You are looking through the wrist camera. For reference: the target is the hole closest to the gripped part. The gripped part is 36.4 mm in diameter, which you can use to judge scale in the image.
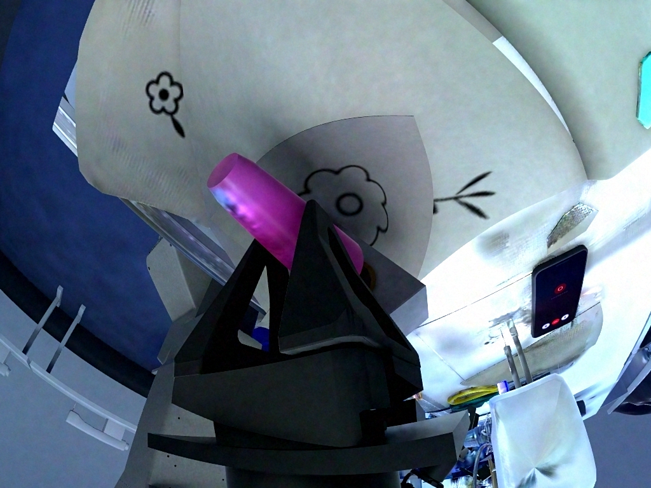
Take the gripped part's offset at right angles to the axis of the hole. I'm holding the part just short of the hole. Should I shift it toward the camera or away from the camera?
I should shift it away from the camera.

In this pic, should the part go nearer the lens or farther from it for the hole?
Farther

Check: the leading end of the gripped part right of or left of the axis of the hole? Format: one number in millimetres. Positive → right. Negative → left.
0.6

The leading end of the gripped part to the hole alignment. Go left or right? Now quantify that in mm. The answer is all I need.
left, 0.6 mm

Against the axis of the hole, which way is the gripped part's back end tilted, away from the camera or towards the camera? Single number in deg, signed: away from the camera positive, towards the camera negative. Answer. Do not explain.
-11

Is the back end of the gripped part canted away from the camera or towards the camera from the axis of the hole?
towards

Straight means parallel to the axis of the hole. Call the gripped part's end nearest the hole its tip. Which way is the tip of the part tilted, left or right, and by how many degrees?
Right, 17 degrees

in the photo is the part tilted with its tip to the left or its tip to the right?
right

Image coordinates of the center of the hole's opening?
[340, 284]

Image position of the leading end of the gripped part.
[334, 266]

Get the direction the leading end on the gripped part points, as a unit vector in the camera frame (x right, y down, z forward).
[0.52, 0.48, 0.70]

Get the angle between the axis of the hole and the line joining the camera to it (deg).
45 degrees

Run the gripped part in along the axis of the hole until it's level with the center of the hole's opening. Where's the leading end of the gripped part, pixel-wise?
[342, 286]
